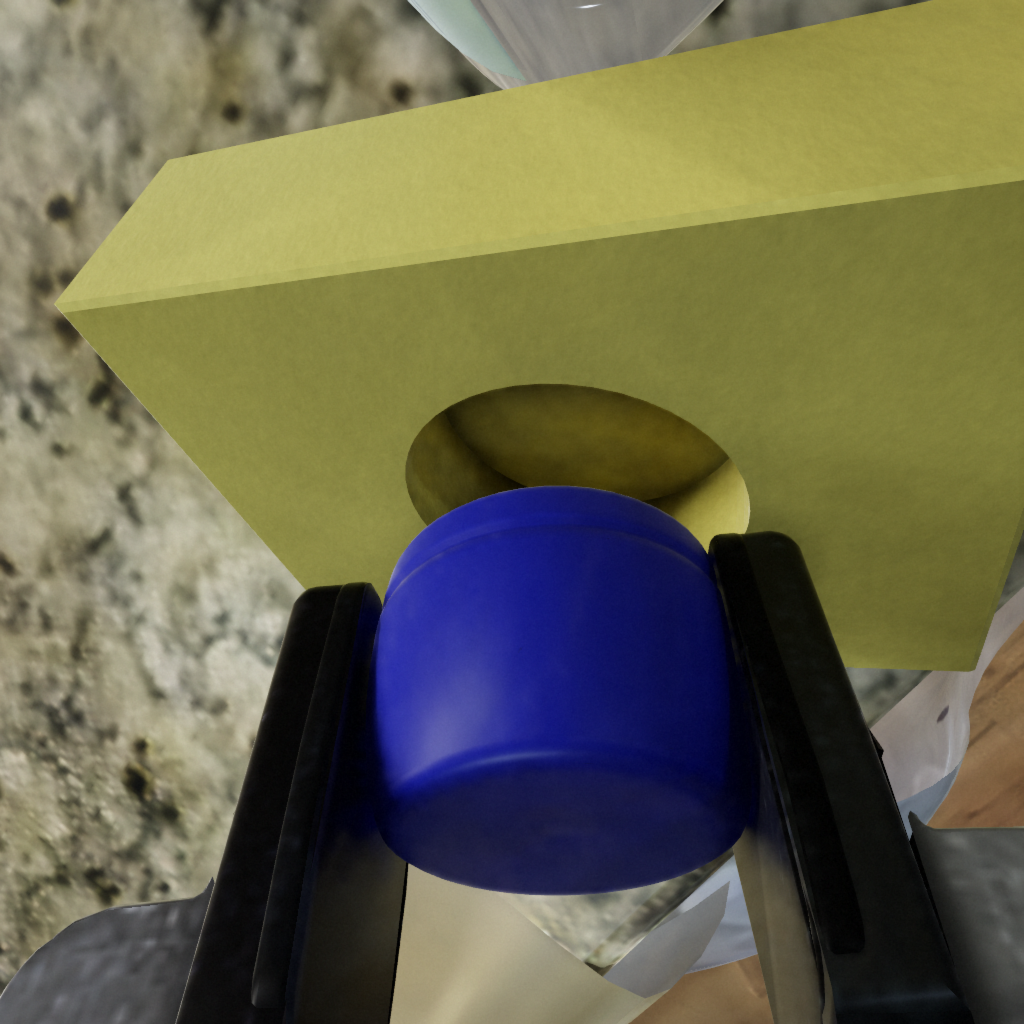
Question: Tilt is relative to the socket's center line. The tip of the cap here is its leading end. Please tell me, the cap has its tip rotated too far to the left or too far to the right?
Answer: Too far to the left.

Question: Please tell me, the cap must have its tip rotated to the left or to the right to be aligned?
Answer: To the right.

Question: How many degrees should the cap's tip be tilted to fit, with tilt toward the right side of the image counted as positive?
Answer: 10°

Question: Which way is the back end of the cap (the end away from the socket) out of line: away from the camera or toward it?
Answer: Toward it
